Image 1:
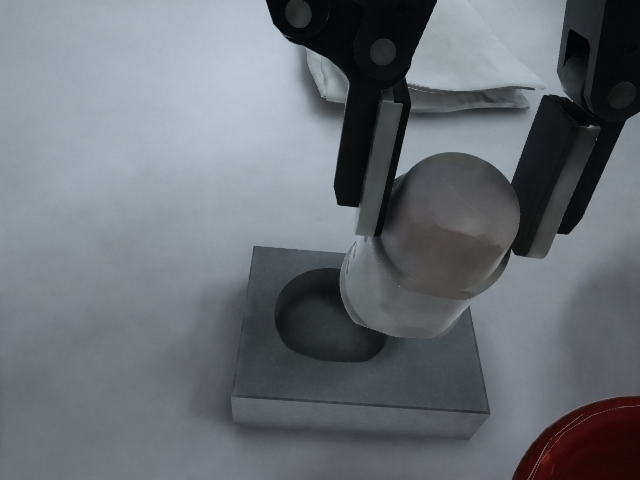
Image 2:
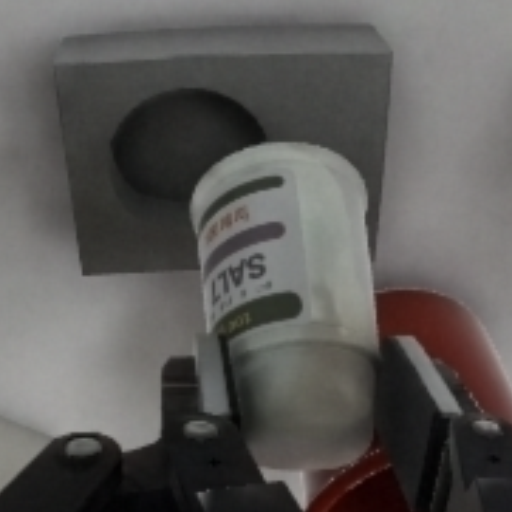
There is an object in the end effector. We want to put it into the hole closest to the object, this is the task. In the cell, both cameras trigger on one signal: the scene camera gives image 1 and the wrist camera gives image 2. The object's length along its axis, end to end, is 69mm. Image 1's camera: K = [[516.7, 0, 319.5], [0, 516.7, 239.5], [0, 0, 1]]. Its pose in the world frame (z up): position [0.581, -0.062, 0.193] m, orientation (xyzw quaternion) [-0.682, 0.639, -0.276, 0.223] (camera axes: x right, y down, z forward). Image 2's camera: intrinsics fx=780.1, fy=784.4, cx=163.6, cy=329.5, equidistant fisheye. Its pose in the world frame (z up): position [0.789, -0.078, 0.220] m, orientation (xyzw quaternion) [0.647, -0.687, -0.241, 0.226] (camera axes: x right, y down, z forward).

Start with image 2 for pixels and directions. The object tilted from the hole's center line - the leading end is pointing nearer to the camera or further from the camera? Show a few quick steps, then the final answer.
If it were straight, the object would be seen about 30° from end-on
It's seen about 50° from end-on
Its rear end leans 50 - 30 = 20° further from the camera, so its leading end points nearer to the camera
Answer: nearer

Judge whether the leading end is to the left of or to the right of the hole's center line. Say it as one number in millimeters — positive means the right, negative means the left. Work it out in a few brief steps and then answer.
Leading end at (278, 202), hole at (189, 164)
Gap along the axis ≈ 22.6 mm
Pushed straight in, it lands at (268, 162)
Its miss has a component of 78.4 px to the right
Scale that way ≈ 3.6 px/mm
Offset = 78.4 / 3.6 = 21.8 mm
Answer: 21.8
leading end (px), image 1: (401, 285)
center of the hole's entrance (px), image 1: (333, 314)
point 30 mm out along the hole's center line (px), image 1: (342, 266)
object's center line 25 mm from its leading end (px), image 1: (419, 262)
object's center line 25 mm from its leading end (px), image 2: (289, 283)
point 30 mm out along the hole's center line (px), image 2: (192, 219)
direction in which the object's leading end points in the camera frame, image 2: [-0.02, -0.86, 0.52]
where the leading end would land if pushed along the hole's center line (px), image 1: (389, 319)
